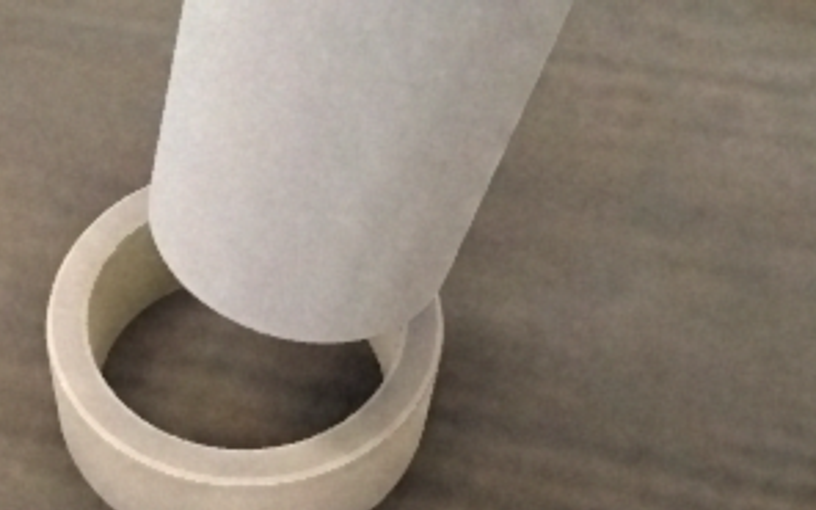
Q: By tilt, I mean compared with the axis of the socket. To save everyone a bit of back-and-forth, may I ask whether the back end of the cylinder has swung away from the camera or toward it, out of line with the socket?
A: Away

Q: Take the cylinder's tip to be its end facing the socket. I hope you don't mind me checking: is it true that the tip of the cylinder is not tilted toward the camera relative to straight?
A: No

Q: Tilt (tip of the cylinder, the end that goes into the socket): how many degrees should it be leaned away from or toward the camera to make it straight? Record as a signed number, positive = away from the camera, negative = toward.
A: 4.1°

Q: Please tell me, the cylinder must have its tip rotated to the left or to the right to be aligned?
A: To the right.

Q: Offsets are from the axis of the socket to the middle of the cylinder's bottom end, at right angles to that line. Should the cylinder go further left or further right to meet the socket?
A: left

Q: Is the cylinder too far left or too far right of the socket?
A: right

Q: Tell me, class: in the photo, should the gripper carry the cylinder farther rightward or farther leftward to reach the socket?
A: It should carry it farther leftward.
